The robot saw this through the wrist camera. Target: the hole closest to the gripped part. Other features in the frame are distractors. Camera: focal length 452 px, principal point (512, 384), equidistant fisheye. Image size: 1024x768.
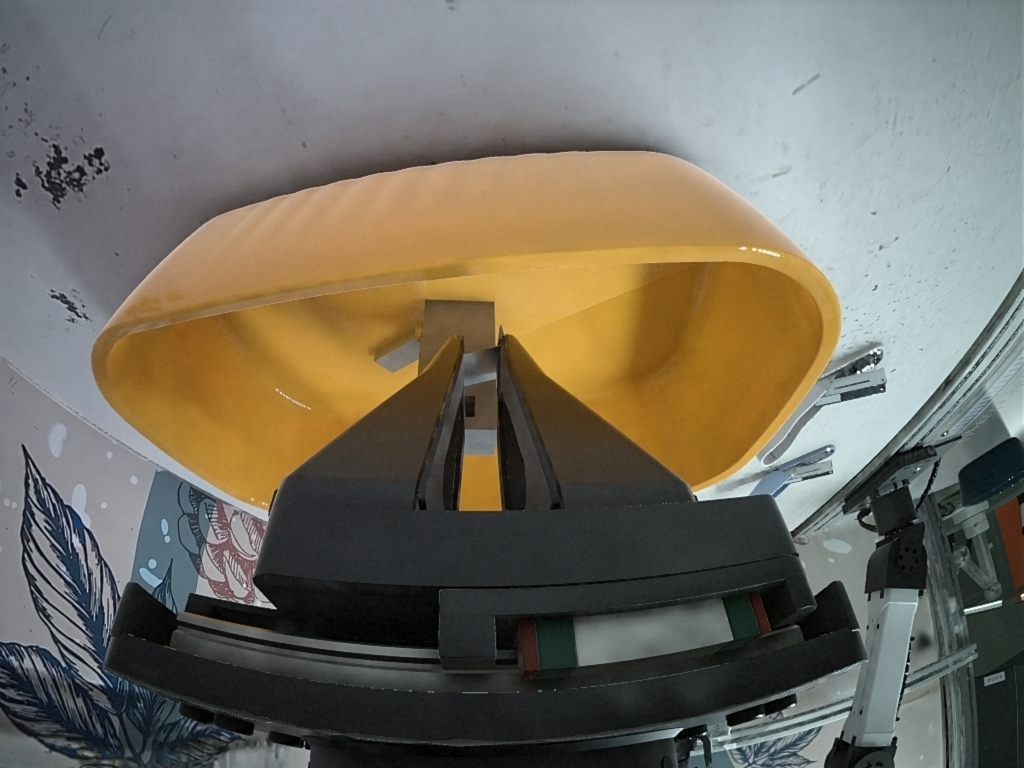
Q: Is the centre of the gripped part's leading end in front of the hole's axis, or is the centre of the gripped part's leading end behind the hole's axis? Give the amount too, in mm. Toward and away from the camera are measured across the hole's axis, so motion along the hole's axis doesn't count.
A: 4 mm behind
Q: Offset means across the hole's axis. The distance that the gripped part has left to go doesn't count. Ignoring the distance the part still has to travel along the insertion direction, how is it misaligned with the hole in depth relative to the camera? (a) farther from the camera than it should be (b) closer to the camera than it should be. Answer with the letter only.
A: a
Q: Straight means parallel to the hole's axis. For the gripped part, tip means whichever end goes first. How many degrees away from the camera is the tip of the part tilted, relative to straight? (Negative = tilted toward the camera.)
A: 15°
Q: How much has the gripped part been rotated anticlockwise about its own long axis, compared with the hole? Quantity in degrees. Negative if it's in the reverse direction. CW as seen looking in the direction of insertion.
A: 15
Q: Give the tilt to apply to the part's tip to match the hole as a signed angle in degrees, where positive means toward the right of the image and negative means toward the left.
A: -2°
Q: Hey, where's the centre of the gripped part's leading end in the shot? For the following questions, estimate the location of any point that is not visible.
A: (479, 373)
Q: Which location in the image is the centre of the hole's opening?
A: (453, 405)
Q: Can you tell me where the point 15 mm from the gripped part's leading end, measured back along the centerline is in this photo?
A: (480, 355)
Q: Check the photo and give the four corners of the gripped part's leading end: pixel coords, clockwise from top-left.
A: (457, 369), (496, 360), (501, 377), (462, 386)
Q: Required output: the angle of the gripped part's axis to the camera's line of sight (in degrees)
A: 20
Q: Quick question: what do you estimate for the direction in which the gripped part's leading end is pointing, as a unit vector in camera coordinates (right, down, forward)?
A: [-0.09, 0.32, 0.94]
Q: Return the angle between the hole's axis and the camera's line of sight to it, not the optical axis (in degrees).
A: 31
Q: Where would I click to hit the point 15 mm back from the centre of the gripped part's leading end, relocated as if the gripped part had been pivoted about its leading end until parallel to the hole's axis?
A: (482, 343)
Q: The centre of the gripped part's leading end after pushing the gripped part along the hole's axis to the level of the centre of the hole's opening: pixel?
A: (477, 396)
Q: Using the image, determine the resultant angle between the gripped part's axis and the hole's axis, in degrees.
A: 15
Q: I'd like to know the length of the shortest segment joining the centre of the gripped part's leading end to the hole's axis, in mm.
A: 9
